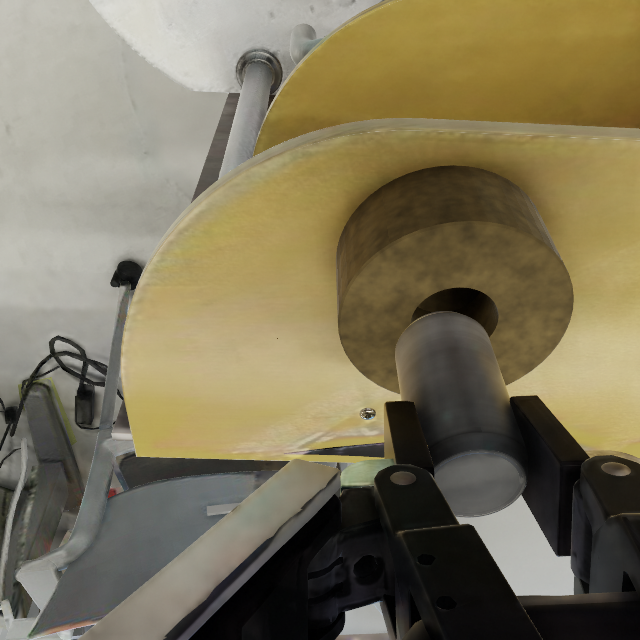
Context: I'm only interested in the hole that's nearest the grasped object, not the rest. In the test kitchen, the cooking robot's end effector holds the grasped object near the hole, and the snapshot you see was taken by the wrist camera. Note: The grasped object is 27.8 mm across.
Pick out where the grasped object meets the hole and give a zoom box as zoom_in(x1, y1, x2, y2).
zoom_in(270, 180, 640, 550)
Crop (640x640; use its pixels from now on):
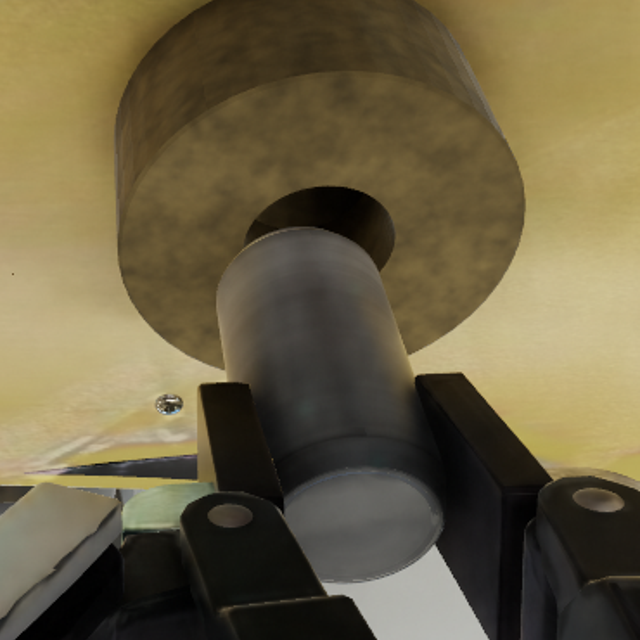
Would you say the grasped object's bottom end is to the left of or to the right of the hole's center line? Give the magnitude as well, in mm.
5.7 mm left
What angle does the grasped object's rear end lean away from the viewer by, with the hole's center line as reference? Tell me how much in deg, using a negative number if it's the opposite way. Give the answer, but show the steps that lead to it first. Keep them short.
If it were straight, the grasped object would be seen about 43° from end-on
It's seen about 39° from end-on
Its rear end leans 43 - 39 = 4° toward the viewer, so its leading end points away from the viewer
Answer: -4
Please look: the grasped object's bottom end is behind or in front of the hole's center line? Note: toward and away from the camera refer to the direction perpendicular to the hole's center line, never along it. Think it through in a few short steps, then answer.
Leading end at (294, 282), hole at (318, 245)
Gap along the axis ≈ 19.8 mm
Pushed straight in, it lands at (279, 210)
Its miss has a component of 42.7 px toward the viewer
Scale that way ≈ 4.02 px/mm
Offset = 42.7 / 4.02 = 10.6 mm
Answer: in front
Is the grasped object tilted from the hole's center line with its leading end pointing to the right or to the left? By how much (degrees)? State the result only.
1° left
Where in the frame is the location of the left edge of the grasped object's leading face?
(223, 298)
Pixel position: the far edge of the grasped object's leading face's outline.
(307, 335)
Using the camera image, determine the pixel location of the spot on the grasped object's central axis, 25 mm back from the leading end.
(318, 381)
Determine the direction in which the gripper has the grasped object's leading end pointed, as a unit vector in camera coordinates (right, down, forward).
[0.00, -0.58, 0.81]
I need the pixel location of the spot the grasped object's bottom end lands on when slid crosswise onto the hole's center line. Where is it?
(336, 318)
